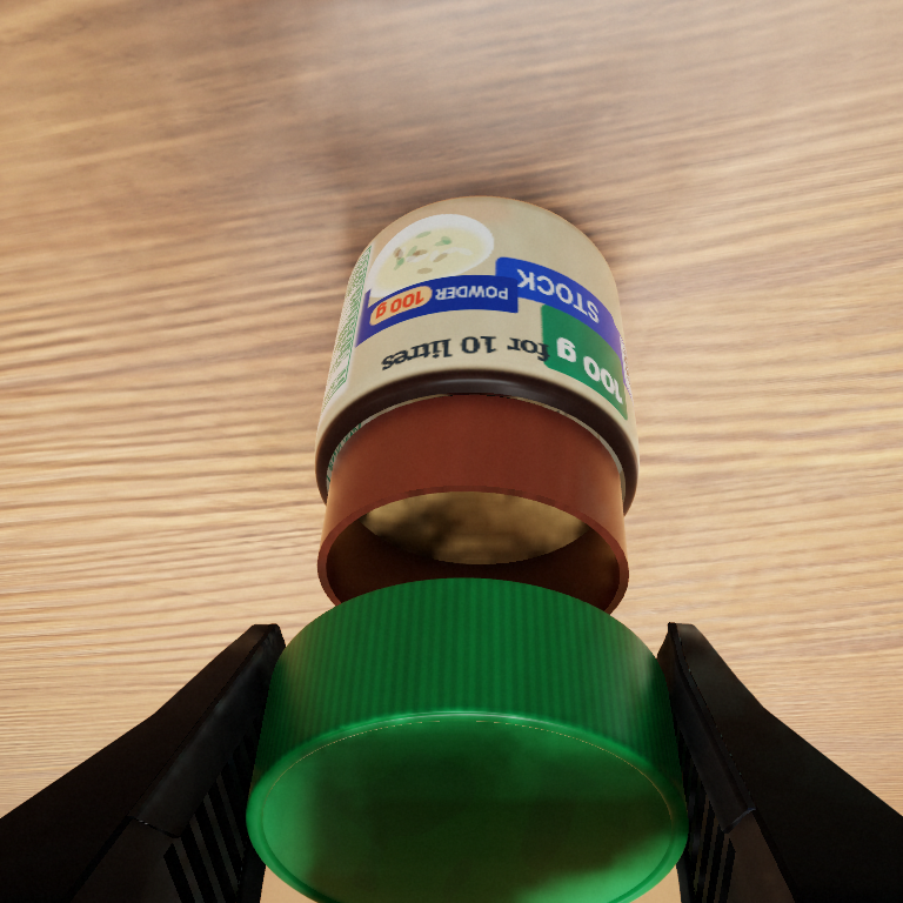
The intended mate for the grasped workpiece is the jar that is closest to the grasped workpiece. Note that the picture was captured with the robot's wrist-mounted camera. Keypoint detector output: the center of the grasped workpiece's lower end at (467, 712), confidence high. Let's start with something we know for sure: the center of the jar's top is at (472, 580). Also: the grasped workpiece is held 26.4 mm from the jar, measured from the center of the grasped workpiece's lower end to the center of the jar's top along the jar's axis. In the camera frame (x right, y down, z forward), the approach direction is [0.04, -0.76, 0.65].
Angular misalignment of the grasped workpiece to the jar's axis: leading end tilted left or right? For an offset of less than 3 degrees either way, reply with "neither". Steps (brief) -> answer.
Leading end at (467, 712)
20 mm back along its center line: (466, 823)
If it were straight, that would be at (463, 832)
The difference has a component of 2.0 px right
At about 6.42 px/mm, that's 2.0 / 6.42 = 0.3 mm
Its back end leans asin(0.3 / 20) = 1° that way, so its leading end points left
Answer: neither

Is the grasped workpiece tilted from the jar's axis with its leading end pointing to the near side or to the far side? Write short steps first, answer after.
If it were straight, the grasped workpiece would be seen about 66° from end-on
It's seen about 55° from end-on
Its back end leans 66 - 55 = 11° to the near side, so its leading end points to the far side
Answer: far side

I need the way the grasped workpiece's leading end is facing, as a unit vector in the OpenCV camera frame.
[0.03, -0.63, 0.77]

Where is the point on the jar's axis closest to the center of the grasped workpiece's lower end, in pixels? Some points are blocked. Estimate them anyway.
(467, 712)

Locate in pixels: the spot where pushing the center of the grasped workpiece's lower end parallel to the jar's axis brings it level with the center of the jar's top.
(472, 580)
